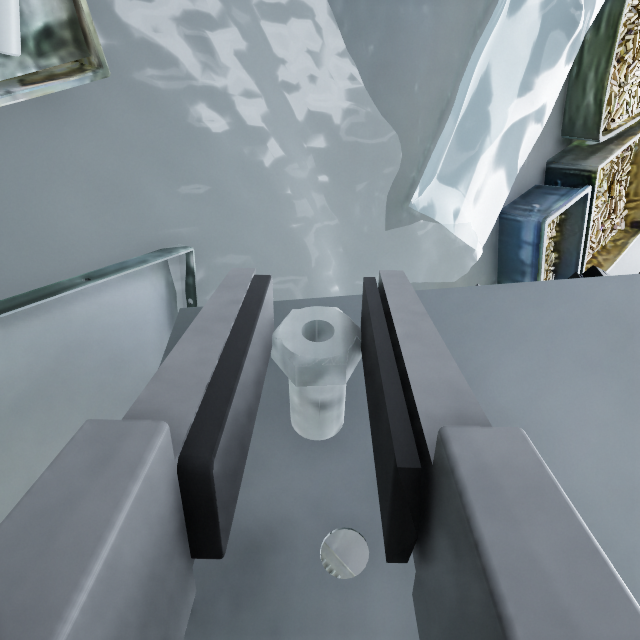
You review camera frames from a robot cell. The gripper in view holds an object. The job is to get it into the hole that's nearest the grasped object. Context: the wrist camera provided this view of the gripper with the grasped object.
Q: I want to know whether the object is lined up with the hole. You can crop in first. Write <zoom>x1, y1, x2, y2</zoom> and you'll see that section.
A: <zoom>180, 240, 540, 600</zoom>
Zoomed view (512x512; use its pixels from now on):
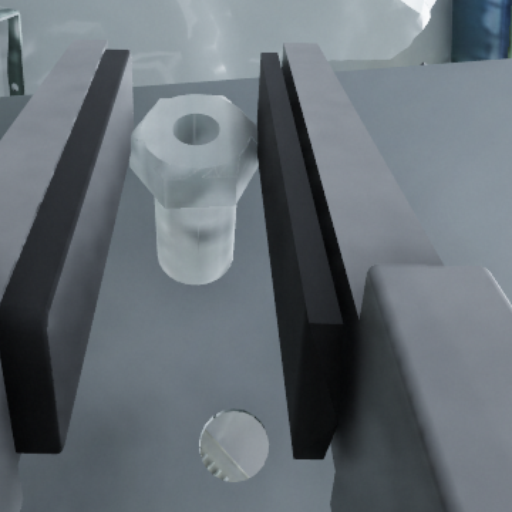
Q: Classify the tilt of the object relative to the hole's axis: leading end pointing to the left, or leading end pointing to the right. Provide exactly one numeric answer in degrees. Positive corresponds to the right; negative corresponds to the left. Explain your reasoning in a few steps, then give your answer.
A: Leading end at (195, 255)
20 mm back along its center line: (196, 158)
If it were straight, that would be at (176, 163)
The difference has a component of 19.8 px to the right
At about 7.94 px/mm, that's 19.8 / 7.94 = 2.5 mm
Its rear end leans asin(2.5 / 20) = 7° that way, so its leading end points to the left
=> -7
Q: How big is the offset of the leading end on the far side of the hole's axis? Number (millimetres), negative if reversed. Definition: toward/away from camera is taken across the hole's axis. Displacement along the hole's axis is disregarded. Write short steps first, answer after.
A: Leading end at (195, 255), hole at (233, 444)
Gap along the axis ≈ 32.0 mm
Pushed straight in, it lands at (215, 359)
Its miss has a component of 86.5 px further from the camera
Scale that way ≈ 5.83 px/mm
Offset = 86.5 / 5.83 = 14.8 mm
=> 14.8
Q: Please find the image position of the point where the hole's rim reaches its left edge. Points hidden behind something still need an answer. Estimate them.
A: (199, 451)
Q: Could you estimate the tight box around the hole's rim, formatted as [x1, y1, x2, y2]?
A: [199, 408, 269, 482]
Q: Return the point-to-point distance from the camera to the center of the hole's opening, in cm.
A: 12.0 cm
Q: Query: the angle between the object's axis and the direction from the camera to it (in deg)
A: 37°
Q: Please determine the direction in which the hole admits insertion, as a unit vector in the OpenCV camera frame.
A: [0.11, 0.73, 0.68]
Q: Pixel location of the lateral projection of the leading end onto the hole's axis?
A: (215, 348)
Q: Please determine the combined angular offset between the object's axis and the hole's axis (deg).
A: 7°
